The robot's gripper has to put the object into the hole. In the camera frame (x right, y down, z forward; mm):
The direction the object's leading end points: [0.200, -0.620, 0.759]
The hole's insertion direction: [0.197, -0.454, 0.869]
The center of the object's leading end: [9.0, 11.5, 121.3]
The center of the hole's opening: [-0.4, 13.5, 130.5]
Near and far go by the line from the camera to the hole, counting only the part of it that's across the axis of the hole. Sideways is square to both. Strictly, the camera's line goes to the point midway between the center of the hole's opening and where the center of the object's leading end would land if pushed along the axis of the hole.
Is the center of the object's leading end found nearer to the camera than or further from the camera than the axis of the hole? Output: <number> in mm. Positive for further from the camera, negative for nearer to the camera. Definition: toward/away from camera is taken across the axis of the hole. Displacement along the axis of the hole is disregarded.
-8.3

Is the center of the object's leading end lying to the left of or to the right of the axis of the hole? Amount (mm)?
right, 8.9 mm

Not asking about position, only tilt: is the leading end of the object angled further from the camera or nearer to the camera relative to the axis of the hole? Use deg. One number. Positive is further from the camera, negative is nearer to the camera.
-11.2
